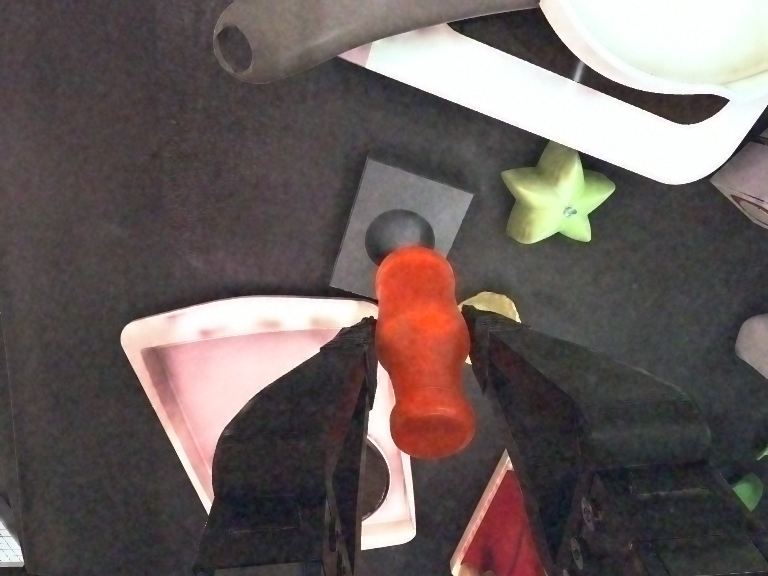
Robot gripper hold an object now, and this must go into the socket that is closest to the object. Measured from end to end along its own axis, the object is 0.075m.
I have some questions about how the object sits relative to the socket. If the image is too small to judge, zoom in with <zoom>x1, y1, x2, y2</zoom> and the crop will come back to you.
<zoom>260, 100, 630, 470</zoom>
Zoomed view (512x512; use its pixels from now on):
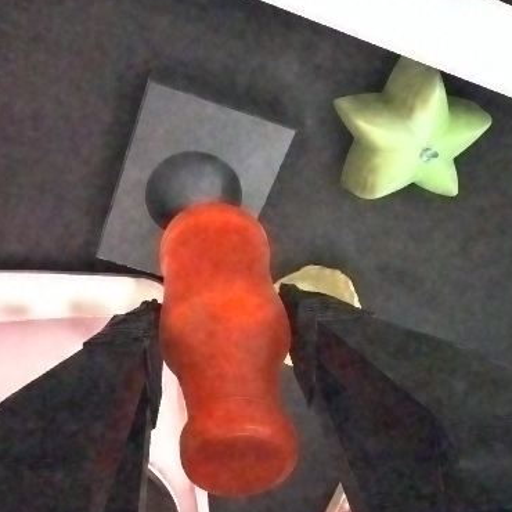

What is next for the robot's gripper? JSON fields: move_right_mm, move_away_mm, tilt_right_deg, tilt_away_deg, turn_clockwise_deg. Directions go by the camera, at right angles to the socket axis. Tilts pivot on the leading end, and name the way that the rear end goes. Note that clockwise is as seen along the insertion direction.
{"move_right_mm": -4.7, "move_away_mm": -3.2, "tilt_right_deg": -1, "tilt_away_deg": -4, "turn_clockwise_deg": 0}

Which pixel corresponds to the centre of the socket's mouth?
(193, 197)

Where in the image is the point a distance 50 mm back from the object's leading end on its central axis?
(229, 368)

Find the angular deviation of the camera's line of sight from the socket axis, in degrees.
22 degrees

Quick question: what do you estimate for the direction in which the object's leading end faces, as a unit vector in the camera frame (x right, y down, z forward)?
[-0.01, -0.53, 0.85]

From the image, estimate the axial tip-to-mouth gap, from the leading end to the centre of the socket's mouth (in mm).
29.8 mm

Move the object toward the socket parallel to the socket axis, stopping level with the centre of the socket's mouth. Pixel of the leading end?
(208, 204)

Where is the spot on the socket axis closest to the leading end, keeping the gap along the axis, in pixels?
(196, 237)

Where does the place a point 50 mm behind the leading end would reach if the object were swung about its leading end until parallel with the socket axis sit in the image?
(226, 356)
